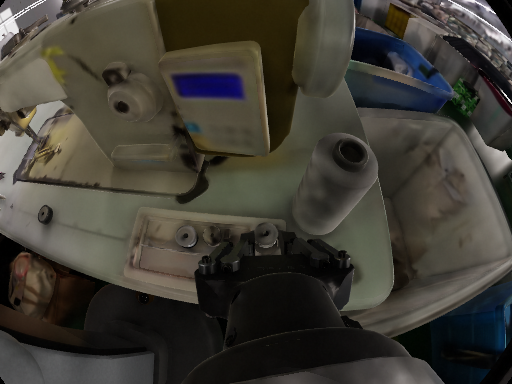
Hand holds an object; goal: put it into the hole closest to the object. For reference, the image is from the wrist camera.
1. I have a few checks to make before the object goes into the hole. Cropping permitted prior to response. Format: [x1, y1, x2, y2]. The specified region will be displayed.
[220, 180, 320, 280]
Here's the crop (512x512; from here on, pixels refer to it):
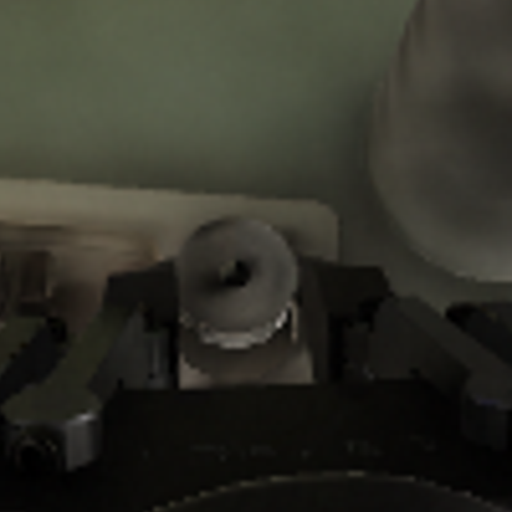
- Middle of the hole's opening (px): (232, 318)
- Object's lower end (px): (233, 289)
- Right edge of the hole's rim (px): (296, 331)
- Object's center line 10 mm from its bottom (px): (234, 275)
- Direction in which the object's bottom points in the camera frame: [0.01, 0.49, 0.87]
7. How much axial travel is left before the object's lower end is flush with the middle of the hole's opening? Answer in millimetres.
Hard to tell from nearly end-on: roughly 0 to 15 mm. A look from the side would help.
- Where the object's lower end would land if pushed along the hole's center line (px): (232, 291)
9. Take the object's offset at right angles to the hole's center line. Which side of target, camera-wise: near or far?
Far.
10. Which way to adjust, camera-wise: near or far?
Near.
